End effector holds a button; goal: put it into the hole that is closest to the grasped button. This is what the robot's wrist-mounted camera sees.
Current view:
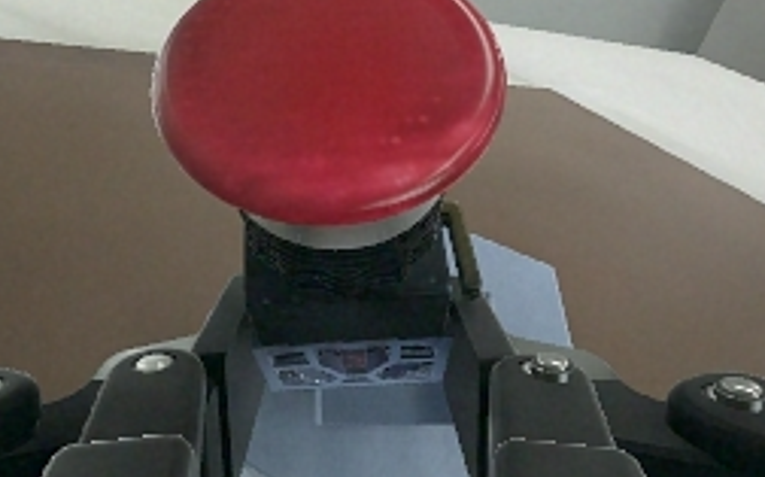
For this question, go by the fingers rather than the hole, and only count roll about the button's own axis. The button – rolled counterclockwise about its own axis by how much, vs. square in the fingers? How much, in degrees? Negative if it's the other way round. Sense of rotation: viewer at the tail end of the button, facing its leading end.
1.6
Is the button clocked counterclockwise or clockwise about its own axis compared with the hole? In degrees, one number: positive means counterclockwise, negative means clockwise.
2.2
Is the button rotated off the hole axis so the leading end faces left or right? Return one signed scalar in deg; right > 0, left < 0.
0.5
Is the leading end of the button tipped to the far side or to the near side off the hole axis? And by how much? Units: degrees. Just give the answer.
Far side, 0.9°
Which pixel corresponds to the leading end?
(353, 336)
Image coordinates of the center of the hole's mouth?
(405, 354)
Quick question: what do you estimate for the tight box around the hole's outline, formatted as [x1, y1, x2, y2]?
[310, 290, 513, 426]
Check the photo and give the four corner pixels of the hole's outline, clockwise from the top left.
(313, 295), (491, 290), (513, 423), (310, 426)
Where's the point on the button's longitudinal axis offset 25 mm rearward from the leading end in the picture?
(345, 281)
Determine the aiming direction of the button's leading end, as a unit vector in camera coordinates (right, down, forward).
[0.09, 0.56, 0.82]
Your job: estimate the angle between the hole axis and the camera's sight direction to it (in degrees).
21.9°
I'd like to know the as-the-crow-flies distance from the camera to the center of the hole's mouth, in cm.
14.1 cm
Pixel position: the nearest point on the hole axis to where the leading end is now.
(406, 339)
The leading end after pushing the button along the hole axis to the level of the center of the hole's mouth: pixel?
(355, 351)
